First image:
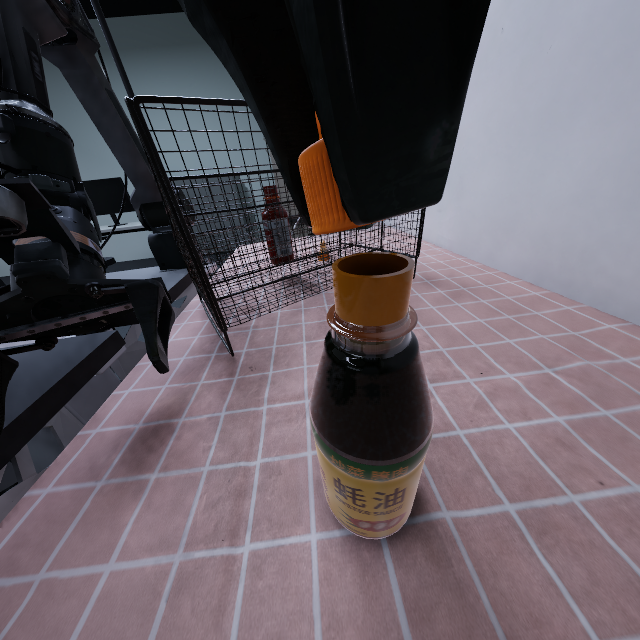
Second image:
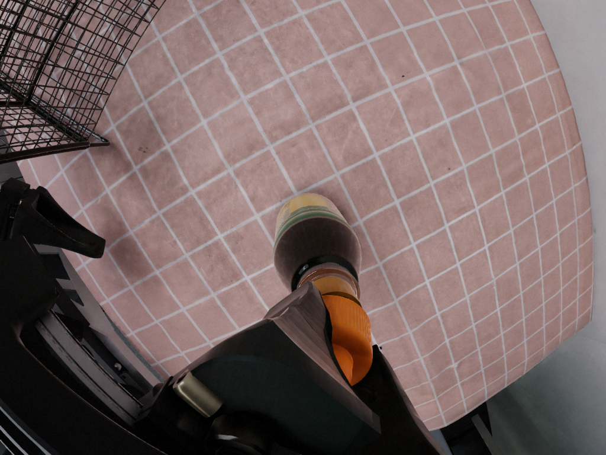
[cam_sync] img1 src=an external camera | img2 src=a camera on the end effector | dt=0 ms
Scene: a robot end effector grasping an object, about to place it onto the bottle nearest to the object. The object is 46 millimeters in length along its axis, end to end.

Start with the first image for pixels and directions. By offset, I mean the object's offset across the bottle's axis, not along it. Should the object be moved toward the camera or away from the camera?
toward the camera

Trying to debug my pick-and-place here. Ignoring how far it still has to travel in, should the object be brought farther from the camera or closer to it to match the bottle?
Closer

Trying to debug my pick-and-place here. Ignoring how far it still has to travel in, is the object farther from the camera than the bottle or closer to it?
Farther

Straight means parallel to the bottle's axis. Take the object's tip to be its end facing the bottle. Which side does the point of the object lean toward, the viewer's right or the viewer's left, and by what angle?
The viewer's right, 10°

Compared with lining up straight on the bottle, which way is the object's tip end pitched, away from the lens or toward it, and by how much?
Toward the lens, 3°

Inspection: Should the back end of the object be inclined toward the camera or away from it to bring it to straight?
The back end should be inclined 3° toward the camera.

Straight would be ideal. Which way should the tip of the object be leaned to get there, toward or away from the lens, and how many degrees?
Away from the lens, 3°

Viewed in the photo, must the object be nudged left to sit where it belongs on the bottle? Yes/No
No

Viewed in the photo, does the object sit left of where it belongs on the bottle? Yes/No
Yes
